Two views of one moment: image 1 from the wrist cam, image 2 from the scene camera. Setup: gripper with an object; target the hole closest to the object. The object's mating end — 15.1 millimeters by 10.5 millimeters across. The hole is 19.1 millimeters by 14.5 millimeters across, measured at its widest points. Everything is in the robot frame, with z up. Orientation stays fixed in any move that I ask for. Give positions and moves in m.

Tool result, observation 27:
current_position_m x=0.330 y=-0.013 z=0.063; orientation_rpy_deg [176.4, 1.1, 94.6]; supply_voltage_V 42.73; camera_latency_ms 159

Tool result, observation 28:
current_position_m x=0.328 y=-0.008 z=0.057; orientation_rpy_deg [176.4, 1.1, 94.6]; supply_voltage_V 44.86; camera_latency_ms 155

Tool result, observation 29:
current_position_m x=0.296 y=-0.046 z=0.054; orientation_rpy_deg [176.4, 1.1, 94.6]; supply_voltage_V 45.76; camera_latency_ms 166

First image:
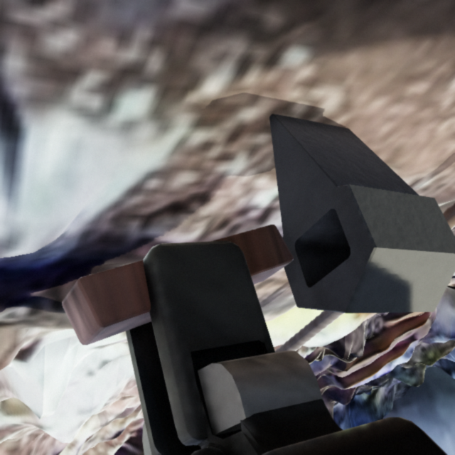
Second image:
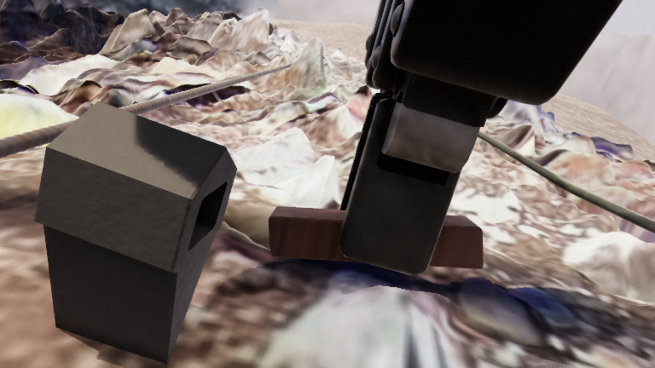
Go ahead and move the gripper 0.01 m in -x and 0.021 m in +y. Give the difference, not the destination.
x=-0.010 y=0.021 z=0.000
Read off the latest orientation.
[176.4, 1.1, 94.6]
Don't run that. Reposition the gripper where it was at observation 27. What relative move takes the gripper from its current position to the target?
x=0.034 y=0.033 z=0.009
